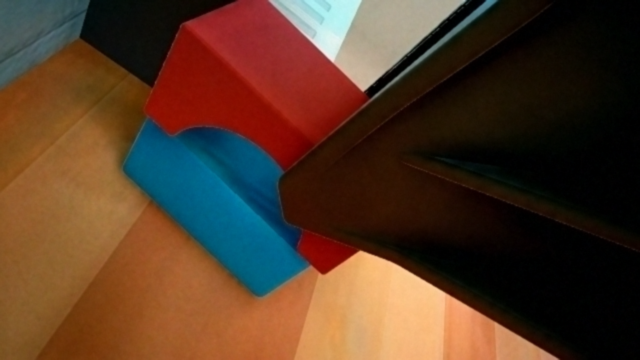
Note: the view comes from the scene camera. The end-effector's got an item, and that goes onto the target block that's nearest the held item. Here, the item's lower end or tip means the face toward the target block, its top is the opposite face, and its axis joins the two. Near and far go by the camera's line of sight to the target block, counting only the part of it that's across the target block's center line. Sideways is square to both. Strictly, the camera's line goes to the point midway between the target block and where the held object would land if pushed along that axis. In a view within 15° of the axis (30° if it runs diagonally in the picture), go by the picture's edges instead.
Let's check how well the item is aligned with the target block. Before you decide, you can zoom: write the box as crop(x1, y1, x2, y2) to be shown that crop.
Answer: crop(10, 30, 340, 360)
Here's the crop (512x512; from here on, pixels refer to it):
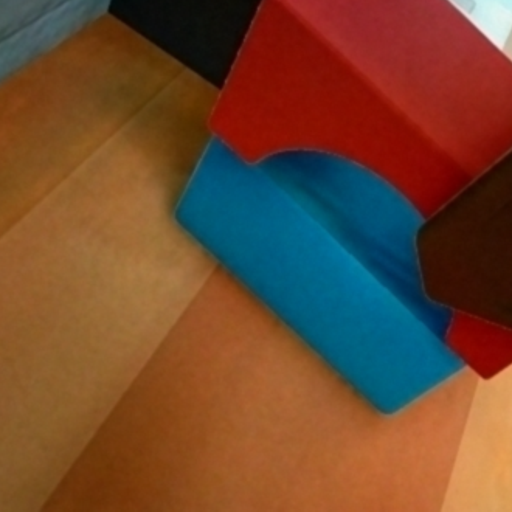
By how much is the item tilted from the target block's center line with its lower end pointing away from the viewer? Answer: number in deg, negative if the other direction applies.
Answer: 1
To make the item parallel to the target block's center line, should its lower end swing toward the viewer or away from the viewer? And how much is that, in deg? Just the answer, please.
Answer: 1° toward
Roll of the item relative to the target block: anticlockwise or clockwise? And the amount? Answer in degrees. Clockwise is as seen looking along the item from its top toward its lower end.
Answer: 1° anticlockwise
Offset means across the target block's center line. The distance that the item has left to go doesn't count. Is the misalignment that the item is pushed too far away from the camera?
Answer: No
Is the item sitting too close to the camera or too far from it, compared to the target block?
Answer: Too close
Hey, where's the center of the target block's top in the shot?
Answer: [391, 204]
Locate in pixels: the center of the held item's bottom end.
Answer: [395, 210]
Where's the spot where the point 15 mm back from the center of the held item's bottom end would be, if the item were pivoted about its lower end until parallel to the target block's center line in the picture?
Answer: [440, 161]
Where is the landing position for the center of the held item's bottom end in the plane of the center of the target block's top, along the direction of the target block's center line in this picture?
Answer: [389, 216]
